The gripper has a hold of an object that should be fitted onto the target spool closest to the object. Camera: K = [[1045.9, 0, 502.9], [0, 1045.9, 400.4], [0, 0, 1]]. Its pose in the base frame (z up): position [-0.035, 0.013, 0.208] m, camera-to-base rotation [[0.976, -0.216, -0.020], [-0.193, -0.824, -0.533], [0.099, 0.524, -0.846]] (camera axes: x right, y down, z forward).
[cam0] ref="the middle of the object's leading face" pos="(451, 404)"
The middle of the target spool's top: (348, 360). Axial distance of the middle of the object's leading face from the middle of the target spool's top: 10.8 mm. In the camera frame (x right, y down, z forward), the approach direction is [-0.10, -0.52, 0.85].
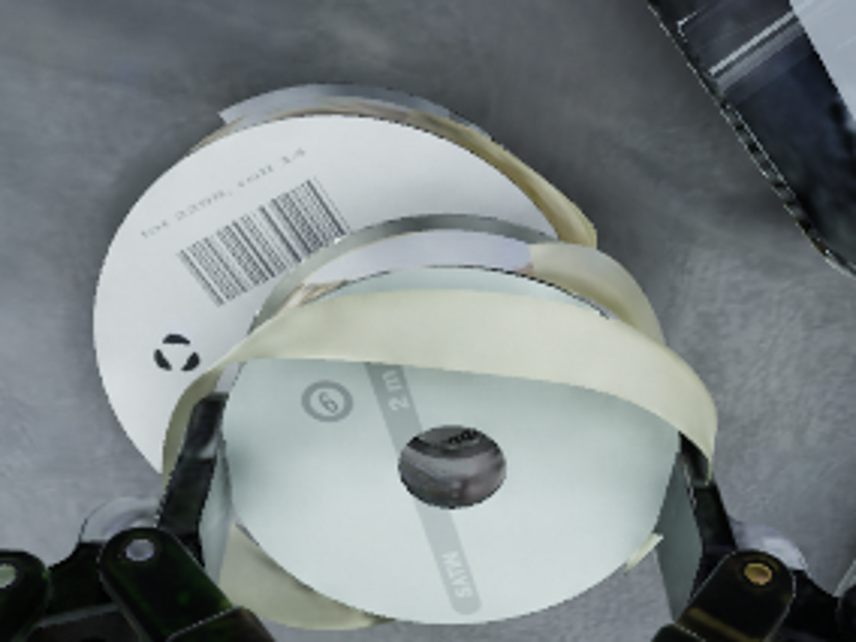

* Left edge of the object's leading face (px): (239, 403)
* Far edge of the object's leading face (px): (451, 557)
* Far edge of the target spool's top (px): (359, 552)
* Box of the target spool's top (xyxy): [94, 115, 586, 549]
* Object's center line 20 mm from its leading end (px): (451, 469)
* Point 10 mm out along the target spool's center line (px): (346, 385)
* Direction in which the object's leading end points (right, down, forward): [-0.04, -0.58, 0.81]
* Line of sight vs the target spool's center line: 29 deg
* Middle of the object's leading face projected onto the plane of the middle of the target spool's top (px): (448, 377)

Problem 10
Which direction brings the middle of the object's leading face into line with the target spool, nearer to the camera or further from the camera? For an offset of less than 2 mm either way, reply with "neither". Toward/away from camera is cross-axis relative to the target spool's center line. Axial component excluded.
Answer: Nearer

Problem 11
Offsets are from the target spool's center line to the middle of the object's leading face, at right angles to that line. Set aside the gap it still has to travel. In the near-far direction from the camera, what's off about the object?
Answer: It's too far from the camera.

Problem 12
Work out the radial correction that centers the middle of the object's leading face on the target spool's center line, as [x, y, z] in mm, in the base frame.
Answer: [-18.8, 9.0, 0.0]

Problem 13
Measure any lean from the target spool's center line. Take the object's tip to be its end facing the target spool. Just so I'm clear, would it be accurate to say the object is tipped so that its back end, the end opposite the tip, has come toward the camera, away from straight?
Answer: No

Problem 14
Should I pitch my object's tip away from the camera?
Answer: Yes.
